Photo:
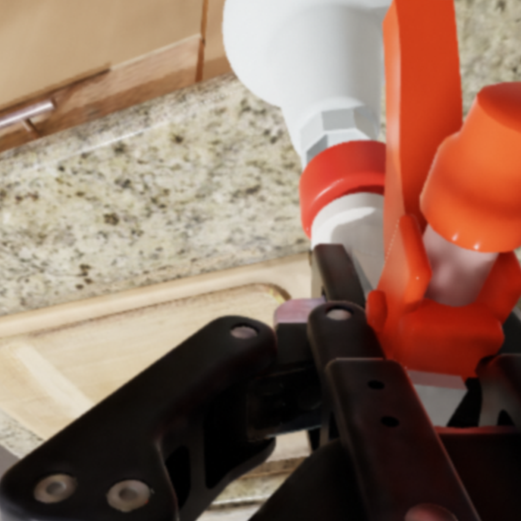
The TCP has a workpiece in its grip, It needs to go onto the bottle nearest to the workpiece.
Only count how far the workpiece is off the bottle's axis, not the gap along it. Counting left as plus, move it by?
4 mm
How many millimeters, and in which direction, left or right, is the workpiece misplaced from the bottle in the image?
4 mm, right
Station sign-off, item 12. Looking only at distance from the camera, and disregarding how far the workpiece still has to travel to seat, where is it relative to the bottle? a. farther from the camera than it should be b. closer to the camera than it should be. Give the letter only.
b
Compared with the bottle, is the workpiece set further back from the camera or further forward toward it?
Further forward
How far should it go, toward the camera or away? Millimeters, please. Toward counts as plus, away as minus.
-17 mm
